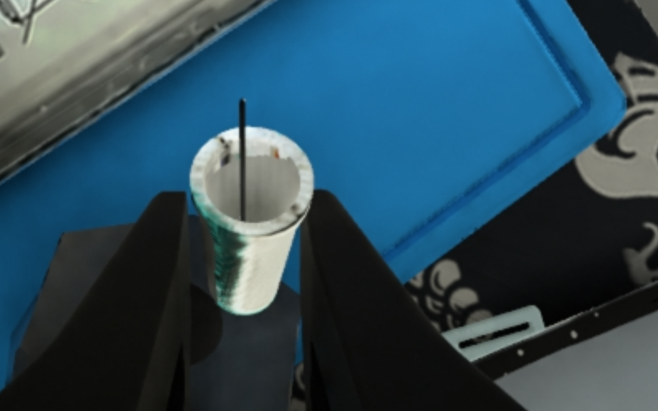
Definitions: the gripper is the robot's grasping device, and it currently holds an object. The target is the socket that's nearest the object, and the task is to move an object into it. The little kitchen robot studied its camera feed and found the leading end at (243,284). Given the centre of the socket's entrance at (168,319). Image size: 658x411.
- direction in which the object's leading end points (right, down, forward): [-0.02, 0.69, 0.72]
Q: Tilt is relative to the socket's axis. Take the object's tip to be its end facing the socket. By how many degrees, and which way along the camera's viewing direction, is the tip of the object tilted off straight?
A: 17° away from the camera
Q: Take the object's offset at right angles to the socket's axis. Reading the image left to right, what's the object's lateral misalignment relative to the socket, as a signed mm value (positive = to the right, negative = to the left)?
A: +6.8 mm
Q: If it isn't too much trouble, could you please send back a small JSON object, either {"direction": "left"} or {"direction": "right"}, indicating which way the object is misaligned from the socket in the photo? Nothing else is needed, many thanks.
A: {"direction": "right"}
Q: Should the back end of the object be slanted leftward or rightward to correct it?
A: It should be slanted rightward.
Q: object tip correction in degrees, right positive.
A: -7
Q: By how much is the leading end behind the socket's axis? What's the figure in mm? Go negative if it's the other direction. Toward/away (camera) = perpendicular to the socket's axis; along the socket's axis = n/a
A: 1.6
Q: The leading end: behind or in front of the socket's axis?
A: behind
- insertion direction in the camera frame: [-0.20, 0.83, 0.52]
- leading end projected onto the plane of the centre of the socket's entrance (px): (229,327)
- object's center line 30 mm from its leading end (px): (254,127)
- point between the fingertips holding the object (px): (244,236)
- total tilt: 18°
